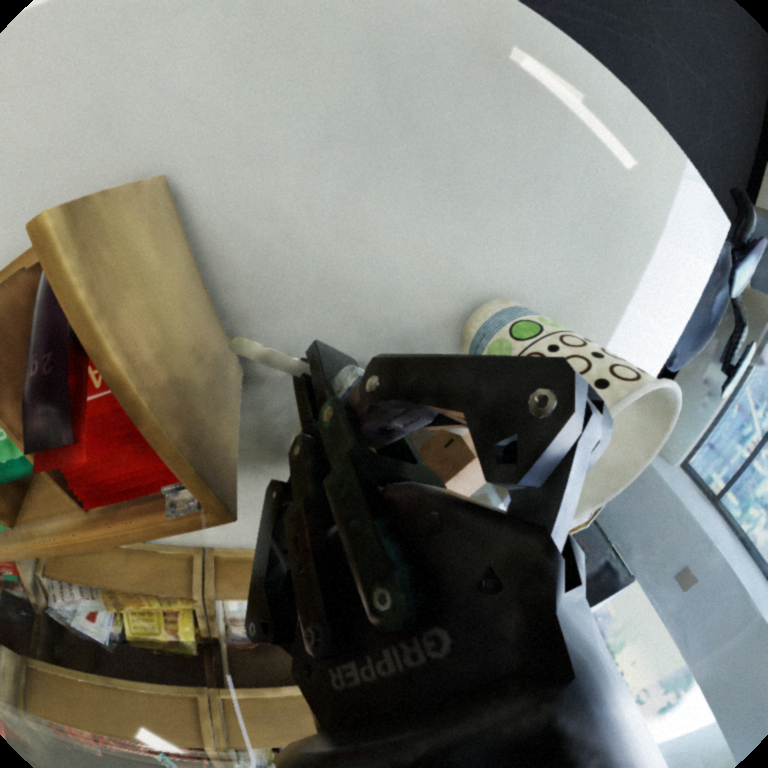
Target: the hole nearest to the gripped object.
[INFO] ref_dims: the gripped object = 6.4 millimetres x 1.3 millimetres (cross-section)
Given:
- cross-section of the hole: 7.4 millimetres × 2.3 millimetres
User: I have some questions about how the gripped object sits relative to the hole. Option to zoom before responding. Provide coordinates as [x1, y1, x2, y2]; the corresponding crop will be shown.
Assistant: [410, 380, 510, 480]
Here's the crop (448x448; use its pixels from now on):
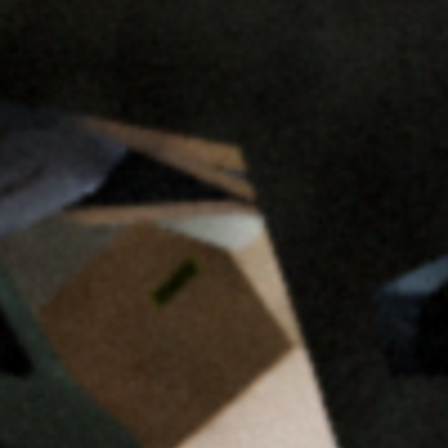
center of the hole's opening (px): (175,283)
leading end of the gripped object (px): (255,232)
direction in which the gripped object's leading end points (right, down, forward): [0.71, 0.30, 0.64]
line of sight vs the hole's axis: 31°
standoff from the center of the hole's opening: 1.2 mm
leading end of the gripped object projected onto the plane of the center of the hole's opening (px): (260,234)
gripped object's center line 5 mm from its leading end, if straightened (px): (237,226)
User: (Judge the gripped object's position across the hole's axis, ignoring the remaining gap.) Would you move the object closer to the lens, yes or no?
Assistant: No
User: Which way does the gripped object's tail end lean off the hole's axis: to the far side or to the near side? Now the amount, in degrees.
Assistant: Can't tell exactly from this view: somewhere between 1° to the near side and 27° to the far side. A closer look or another angle would help.
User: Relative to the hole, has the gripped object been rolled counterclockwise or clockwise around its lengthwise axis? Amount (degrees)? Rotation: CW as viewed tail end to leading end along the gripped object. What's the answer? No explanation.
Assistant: 8° counterclockwise
